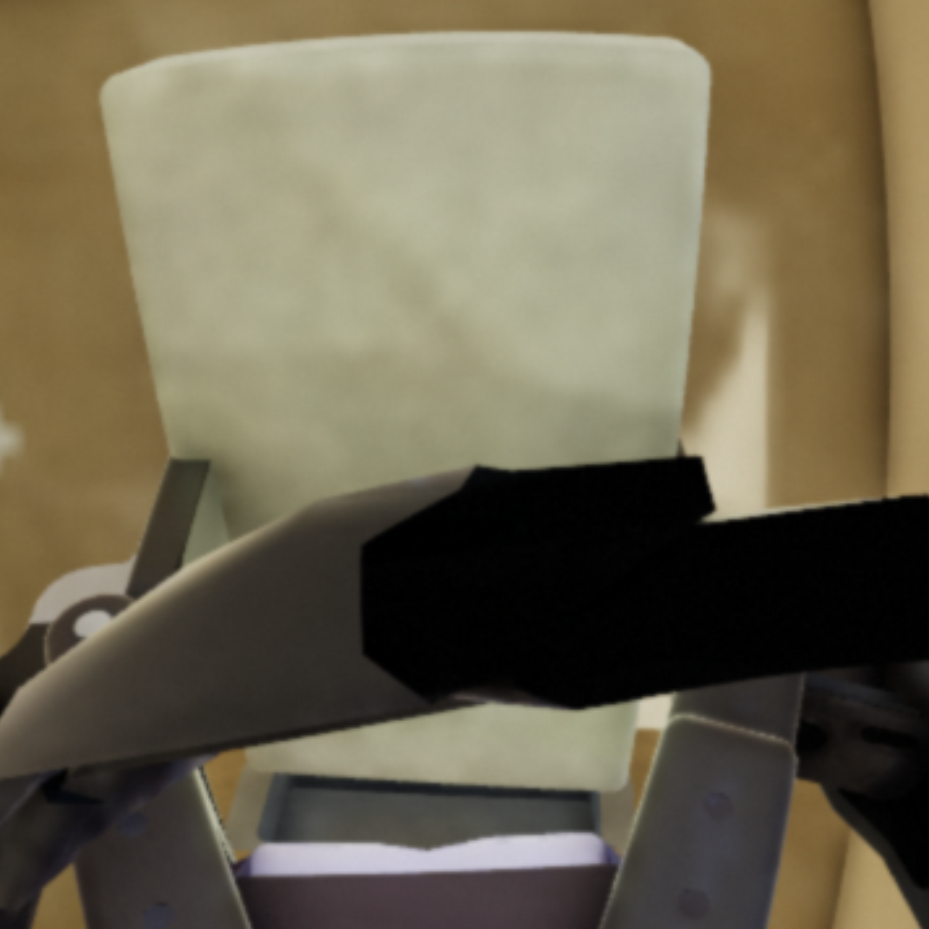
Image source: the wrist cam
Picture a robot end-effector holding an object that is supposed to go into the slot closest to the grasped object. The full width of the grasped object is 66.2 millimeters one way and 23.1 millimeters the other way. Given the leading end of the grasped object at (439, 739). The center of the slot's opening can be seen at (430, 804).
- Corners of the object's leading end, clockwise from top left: (276, 686), (620, 702), (624, 797), (248, 775)
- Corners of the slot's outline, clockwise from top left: (279, 752), (598, 766), (602, 859), (253, 841)
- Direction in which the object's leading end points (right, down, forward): [0.05, 0.73, 0.68]
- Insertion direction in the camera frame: [0.05, 0.76, 0.65]
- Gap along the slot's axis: 22.0 mm
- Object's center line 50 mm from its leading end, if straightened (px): (427, 497)
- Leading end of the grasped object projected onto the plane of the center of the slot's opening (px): (443, 817)
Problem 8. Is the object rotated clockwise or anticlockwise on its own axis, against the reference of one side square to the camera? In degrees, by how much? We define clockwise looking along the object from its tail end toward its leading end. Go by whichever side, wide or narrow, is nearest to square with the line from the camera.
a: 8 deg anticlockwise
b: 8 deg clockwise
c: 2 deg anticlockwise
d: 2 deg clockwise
b
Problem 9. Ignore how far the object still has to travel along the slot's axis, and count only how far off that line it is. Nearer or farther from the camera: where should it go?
farther
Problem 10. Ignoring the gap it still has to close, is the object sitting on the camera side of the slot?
Yes
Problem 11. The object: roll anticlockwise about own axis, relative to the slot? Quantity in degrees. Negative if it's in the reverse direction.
-1
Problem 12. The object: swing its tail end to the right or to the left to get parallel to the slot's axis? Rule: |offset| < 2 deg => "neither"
neither
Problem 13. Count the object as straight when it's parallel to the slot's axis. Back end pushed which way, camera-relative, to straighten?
Away from the camera.
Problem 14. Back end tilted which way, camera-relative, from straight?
Toward the camera.
